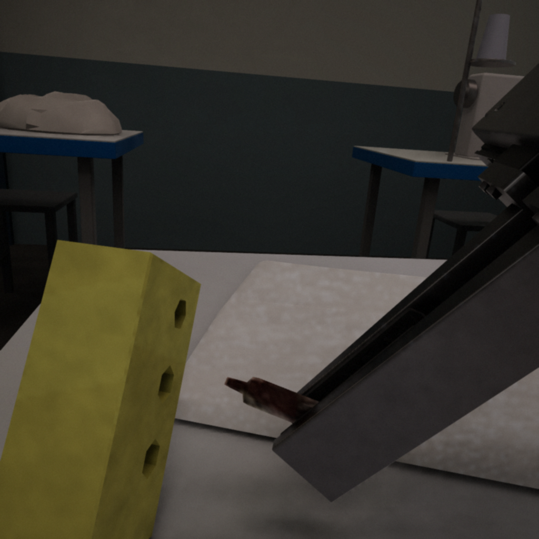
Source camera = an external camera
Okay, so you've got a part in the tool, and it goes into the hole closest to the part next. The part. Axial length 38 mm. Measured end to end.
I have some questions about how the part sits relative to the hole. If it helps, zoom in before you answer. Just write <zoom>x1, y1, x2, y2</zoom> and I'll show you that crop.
<zoom>80, 260, 310, 490</zoom>
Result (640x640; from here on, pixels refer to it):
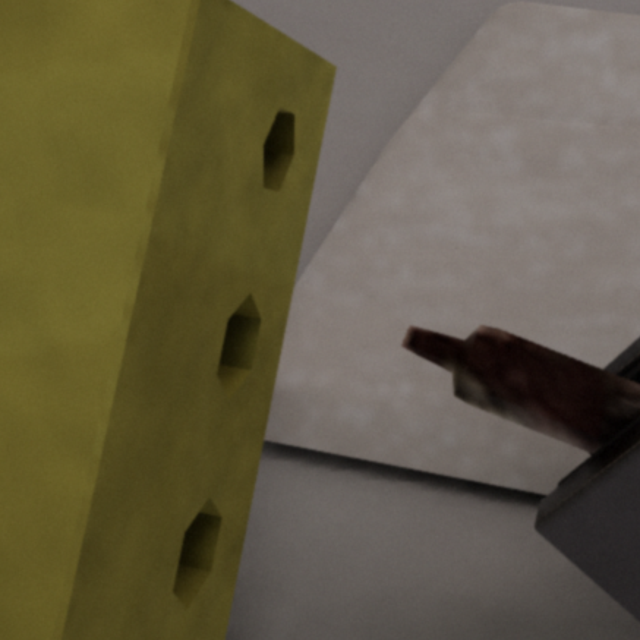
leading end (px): (405, 335)
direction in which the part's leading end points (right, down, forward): [-0.93, -0.35, 0.05]
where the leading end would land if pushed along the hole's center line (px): (256, 308)
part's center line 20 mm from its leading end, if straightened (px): (591, 369)
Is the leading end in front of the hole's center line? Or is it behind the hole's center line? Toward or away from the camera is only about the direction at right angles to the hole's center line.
behind
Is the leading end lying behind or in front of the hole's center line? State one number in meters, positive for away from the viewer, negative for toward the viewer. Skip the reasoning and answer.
0.0025
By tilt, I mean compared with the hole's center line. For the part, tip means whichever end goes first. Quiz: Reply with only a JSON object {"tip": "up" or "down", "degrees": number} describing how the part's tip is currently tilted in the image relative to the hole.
{"tip": "up", "degrees": 11}
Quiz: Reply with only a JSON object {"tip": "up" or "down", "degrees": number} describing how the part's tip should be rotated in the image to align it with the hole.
{"tip": "down", "degrees": 11}
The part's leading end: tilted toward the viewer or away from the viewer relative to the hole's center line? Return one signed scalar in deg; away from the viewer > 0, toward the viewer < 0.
-10
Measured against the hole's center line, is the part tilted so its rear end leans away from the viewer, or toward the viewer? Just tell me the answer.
away
